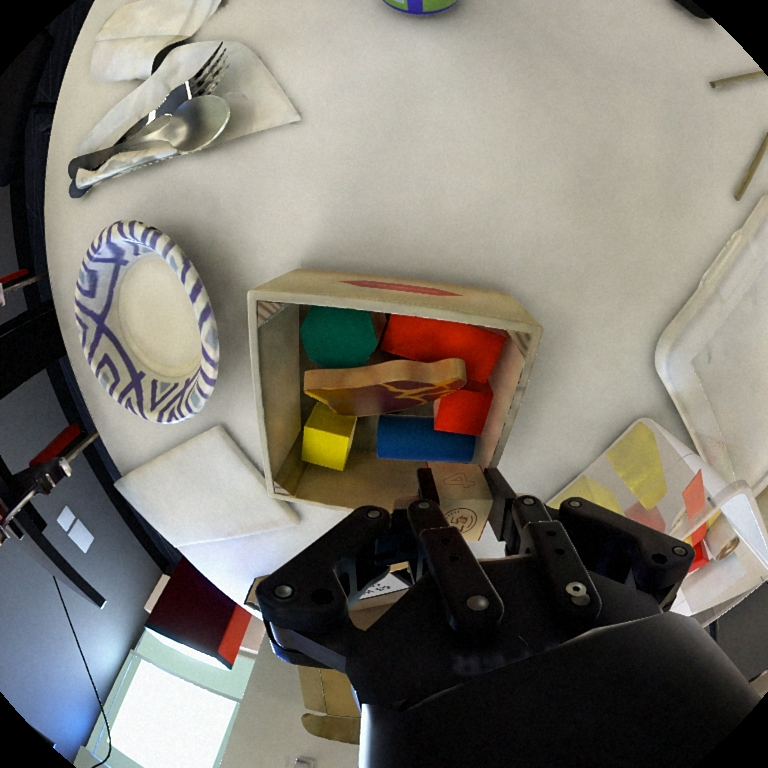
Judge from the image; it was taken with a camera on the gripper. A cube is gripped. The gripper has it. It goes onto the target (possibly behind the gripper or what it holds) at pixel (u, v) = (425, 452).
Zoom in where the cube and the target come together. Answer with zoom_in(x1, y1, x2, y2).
zoom_in(310, 360, 580, 630)
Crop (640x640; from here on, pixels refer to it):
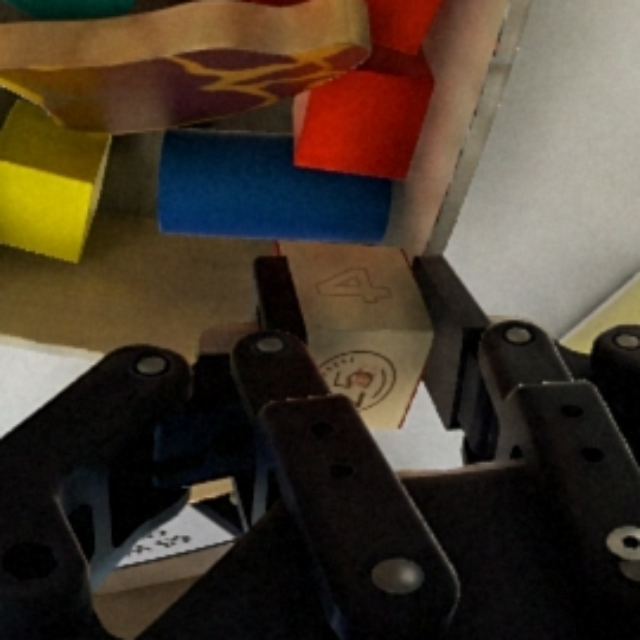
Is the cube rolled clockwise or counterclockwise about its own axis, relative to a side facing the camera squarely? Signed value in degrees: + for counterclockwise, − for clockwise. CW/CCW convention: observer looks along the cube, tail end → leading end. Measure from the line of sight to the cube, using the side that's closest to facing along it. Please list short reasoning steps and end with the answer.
Across its leading end, its midline runs from (263, 290) to (387, 296)
Square to the camera, that would run from (264, 310) to (388, 276)
So it's rolled about 24° clockwise
Answer: -24
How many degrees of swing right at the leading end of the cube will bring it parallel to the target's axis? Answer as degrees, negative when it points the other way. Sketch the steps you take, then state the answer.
Leading end at (326, 293)
20 mm back along its center line: (341, 351)
If it were straight, that would be at (329, 359)
The difference has a component of 12.0 px right
At about 4.77 px/mm, that's 12.0 / 4.77 = 2.5 mm
Its tail end leans asin(2.5 / 20) = 7° that way, so its leading end points left
Answer: 7
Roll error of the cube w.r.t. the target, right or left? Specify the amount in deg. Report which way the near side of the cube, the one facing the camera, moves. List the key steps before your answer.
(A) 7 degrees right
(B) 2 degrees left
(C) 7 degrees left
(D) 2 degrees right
Across its leading end, its midline runs from (263, 290) to (387, 296)
Matched to the target, that would run from (262, 295) to (388, 291)
So it's rolled about 7° right
Answer: A
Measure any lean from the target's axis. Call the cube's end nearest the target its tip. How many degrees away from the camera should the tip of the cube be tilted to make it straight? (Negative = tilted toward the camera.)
-6°
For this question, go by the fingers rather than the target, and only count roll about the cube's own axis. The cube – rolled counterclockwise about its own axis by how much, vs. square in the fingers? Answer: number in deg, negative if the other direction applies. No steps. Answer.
-7
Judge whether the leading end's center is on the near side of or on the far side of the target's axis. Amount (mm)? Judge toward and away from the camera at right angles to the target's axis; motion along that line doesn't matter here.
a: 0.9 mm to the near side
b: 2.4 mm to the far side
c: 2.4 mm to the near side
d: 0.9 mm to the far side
c
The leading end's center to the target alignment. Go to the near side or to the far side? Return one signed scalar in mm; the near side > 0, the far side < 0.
-2.4
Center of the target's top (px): (273, 219)
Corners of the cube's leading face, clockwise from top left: (274, 238), (402, 246), (372, 342), (252, 337)
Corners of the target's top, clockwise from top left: (156, 196), (392, 208), (386, 240), (157, 229)
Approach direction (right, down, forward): [0.11, -0.46, 0.88]
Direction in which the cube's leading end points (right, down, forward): [0.00, -0.36, 0.93]
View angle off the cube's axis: 40 degrees
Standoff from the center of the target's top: 30.6 mm
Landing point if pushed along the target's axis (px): (322, 211)
